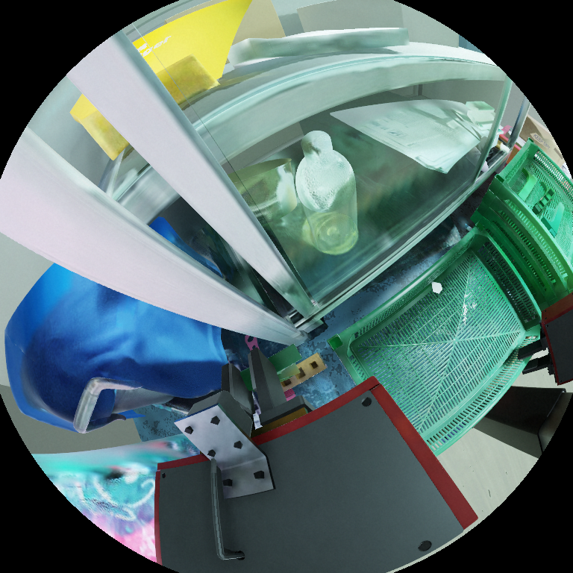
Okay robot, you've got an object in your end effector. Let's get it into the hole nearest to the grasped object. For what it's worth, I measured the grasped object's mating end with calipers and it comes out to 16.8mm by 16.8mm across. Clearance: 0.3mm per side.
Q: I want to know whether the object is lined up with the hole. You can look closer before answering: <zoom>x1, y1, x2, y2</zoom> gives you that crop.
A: <zoom>250, 320, 350, 420</zoom>
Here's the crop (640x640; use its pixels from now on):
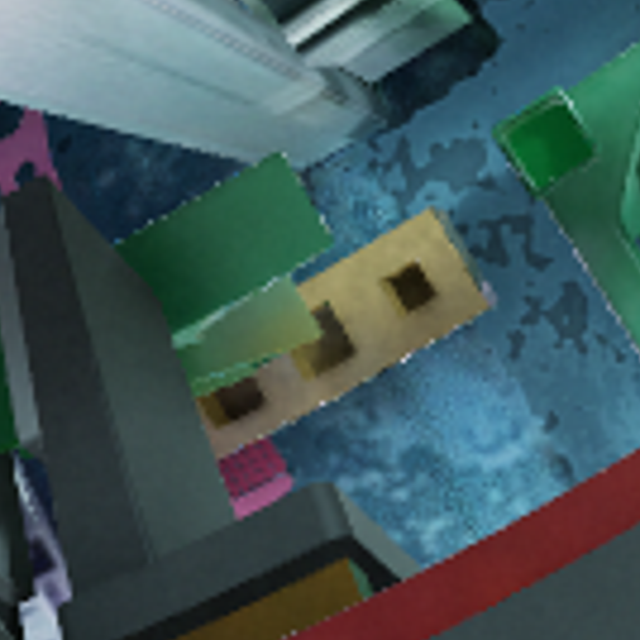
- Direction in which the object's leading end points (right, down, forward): [0.20, 0.34, 0.92]
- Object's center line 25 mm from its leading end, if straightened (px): (253,322)
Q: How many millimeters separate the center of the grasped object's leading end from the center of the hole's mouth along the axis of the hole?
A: Can't tell exactly from nearly end-on: about 19 to 58 mm. A side view would help.
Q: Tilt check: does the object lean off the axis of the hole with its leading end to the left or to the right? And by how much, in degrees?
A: 5° left
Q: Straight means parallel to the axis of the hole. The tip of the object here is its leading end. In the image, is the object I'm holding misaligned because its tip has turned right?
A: No
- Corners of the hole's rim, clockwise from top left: (275,330), (327,300), (358,353), (305,382)
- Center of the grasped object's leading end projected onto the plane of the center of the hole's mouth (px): (299,314)
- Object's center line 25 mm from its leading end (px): (261,321)
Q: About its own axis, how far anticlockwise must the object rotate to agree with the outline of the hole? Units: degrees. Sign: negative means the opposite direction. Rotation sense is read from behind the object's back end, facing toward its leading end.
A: 0
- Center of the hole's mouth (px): (316,341)
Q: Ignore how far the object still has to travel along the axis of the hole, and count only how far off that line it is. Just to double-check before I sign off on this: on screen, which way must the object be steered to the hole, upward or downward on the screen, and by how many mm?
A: Downward, 7.9 mm
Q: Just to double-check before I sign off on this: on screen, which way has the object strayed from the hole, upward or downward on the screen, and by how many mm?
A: Upward, 7.9 mm
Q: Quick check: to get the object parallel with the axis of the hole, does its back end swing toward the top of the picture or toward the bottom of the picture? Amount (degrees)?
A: 1° down
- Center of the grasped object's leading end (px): (278,318)
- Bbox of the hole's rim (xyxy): [275, 300, 358, 382]
